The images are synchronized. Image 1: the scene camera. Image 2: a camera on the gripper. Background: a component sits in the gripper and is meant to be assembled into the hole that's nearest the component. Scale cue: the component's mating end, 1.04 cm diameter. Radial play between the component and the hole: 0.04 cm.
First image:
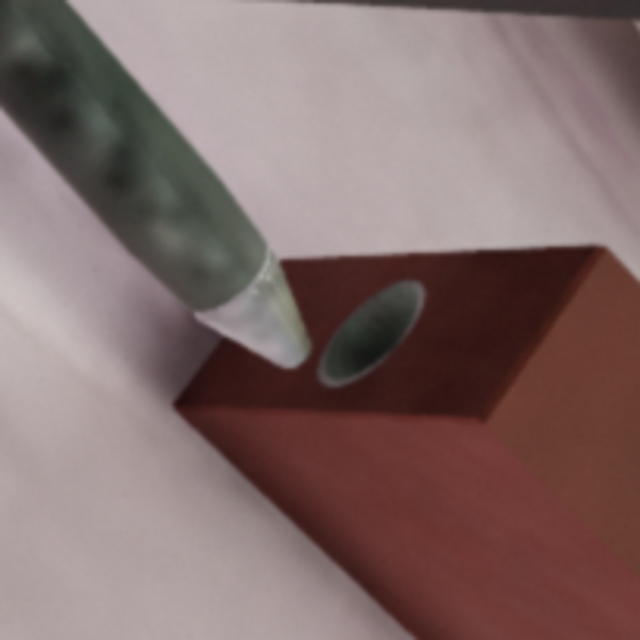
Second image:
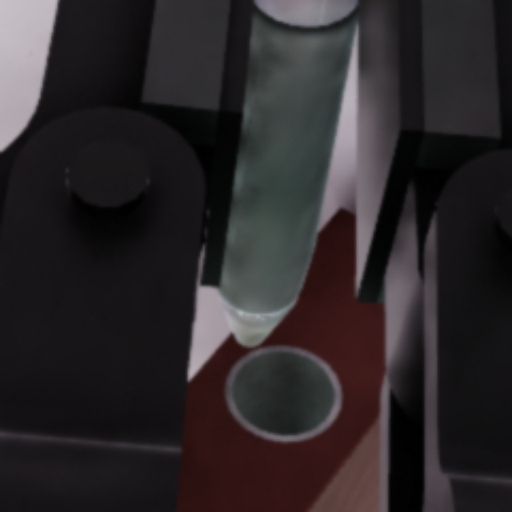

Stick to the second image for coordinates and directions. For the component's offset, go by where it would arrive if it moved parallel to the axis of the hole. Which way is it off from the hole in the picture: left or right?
Left
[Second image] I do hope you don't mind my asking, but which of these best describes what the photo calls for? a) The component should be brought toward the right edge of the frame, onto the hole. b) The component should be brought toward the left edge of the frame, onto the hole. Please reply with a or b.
a
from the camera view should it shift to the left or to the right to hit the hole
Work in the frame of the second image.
to the right
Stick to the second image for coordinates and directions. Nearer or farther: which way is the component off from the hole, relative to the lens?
Farther
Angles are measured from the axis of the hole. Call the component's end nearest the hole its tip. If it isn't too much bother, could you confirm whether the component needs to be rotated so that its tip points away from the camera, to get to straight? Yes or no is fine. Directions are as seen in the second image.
No
